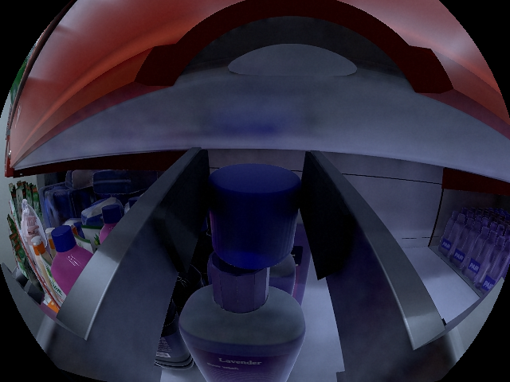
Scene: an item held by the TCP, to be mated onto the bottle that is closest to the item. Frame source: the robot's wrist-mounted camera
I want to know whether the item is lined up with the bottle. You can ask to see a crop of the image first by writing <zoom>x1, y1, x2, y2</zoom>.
<zoom>150, 150, 330, 330</zoom>
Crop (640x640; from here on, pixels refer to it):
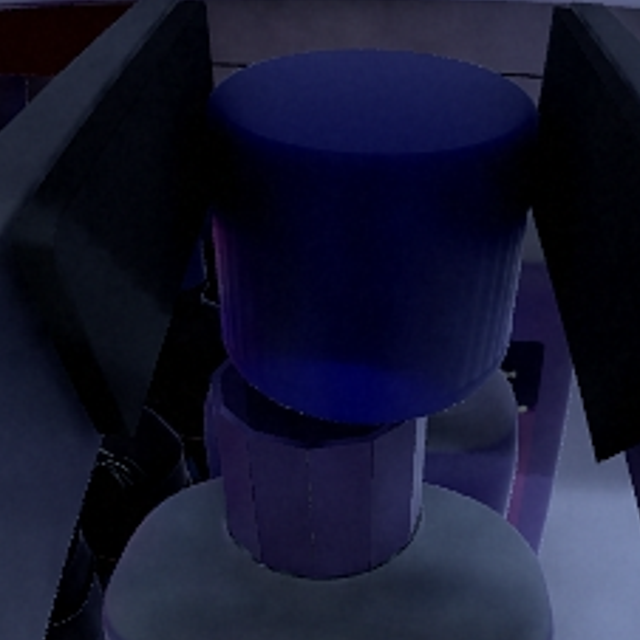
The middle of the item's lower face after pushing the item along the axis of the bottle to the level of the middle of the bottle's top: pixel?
(365, 398)
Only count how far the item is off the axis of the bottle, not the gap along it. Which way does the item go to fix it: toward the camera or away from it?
Away from the camera, 5 mm.
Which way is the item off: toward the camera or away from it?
Toward the camera, 5 mm.
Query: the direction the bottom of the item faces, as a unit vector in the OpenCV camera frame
[-0.03, 0.92, 0.40]
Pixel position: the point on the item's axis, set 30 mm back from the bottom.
(372, 113)
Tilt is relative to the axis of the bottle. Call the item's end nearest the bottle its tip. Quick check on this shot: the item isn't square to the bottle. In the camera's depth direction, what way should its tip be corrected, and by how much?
Toward the camera, 11°
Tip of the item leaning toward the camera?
No
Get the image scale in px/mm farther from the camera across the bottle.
3.5
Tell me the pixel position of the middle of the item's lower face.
(366, 319)
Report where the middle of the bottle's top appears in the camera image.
(317, 381)
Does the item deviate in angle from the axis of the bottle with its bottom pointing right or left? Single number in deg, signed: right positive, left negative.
0
